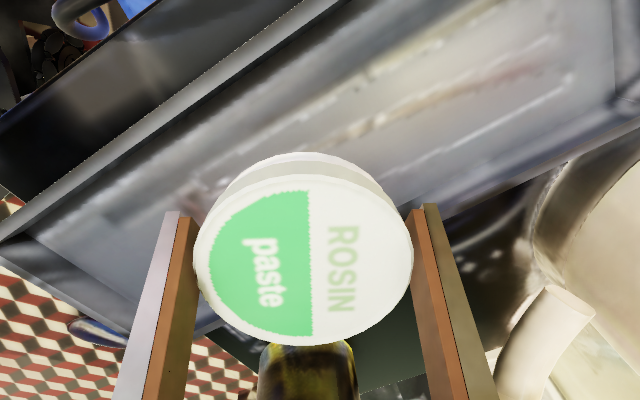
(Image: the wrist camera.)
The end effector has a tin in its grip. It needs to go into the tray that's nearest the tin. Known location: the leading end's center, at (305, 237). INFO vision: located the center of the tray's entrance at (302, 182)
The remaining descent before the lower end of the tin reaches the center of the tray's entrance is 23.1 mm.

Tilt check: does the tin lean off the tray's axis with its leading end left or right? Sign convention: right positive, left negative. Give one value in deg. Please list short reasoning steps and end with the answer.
Leading end at (305, 237)
10 mm back along its center line: (305, 256)
If it were straight, that would be at (306, 258)
The difference has a component of 0.8 px left
At about 3.36 px/mm, that's 0.8 / 3.36 = 0.2 mm
Its tail end leans asin(0.2 / 10) = 1° that way, so its leading end points right
Answer: +1
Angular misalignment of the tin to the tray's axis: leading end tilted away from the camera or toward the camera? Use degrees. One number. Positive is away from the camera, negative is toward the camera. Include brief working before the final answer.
Leading end at (305, 237)
10 mm back along its center line: (305, 256)
If it were straight, that would be at (306, 258)
The difference has a component of 2.0 px toward the camera
At about 2.47 px/mm, that's 2.0 / 2.47 = 0.8 mm
Its tail end leans asin(0.8 / 10) = 5° that way, so its leading end points away from the camera
Answer: +5
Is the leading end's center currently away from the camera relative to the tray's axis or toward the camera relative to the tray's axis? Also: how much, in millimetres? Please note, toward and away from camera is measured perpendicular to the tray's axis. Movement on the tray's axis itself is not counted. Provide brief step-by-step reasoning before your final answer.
Leading end at (305, 237), tray at (302, 182)
Gap along the axis ≈ 23.1 mm
Pushed straight in, it lands at (303, 198)
Its miss has a component of 16.0 px away from the camera
Scale that way ≈ 2.24 px/mm
Offset = 16.0 / 2.24 = 7.1 mm
Answer: away, 7.1 mm
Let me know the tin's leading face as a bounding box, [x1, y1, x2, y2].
[214, 152, 393, 301]
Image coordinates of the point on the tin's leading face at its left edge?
(214, 240)
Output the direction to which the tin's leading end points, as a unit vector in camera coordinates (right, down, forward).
[-0.04, -0.48, 0.88]
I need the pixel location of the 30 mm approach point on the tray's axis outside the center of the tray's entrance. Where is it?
(305, 233)
